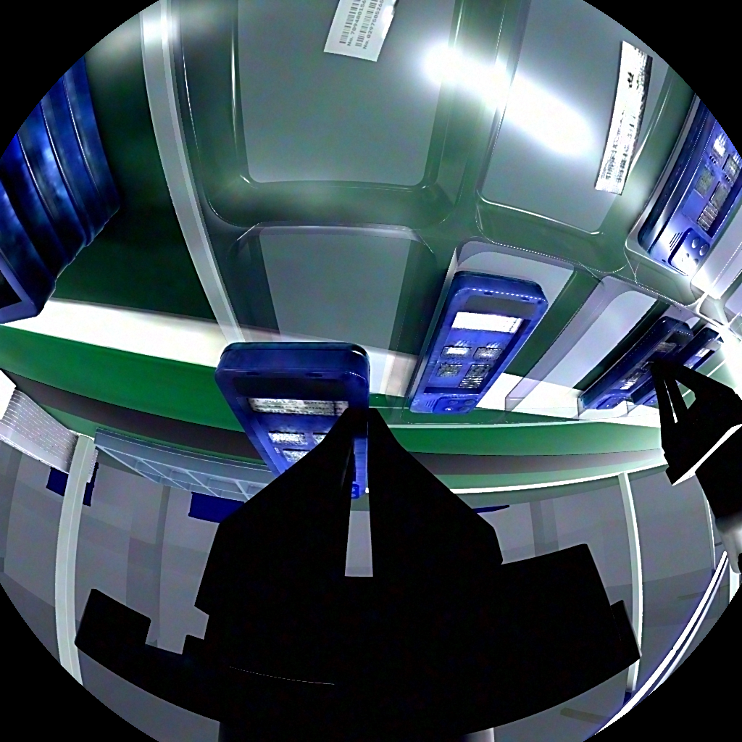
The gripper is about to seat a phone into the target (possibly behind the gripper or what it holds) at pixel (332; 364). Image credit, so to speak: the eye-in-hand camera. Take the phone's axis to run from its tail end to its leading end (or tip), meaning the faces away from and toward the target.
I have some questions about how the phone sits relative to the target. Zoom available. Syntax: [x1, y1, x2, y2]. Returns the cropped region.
[130, 190, 520, 580]
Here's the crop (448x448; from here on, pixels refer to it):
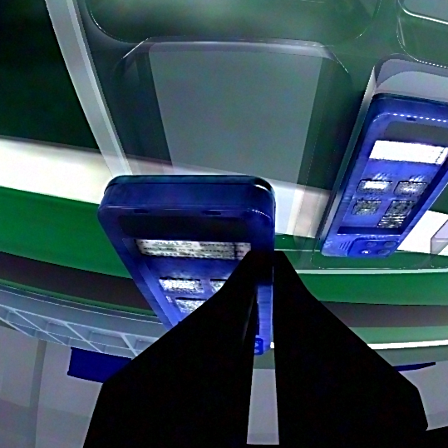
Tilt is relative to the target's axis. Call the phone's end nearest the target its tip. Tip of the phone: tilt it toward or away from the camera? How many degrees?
Toward, 8°
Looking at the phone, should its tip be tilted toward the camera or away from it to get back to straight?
toward
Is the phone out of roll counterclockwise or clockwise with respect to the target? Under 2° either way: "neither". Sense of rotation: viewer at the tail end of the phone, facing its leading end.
counterclockwise
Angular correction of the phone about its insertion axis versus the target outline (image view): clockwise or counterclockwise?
clockwise
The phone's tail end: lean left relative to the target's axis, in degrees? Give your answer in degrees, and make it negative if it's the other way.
2
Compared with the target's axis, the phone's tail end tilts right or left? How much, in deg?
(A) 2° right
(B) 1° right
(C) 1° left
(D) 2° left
D
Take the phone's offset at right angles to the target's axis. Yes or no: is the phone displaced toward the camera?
No
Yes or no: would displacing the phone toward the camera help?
Yes
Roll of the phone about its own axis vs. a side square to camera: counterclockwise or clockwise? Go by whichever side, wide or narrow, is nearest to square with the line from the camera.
counterclockwise
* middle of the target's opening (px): [232, 200]
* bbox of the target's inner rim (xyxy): [100, 56, 362, 268]
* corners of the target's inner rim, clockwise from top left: [100, 56], [362, 62], [297, 268], [176, 263]
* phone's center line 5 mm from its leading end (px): [215, 290]
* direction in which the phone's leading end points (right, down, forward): [0.00, -0.75, 0.66]
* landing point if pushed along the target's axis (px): [222, 209]
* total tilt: 8°
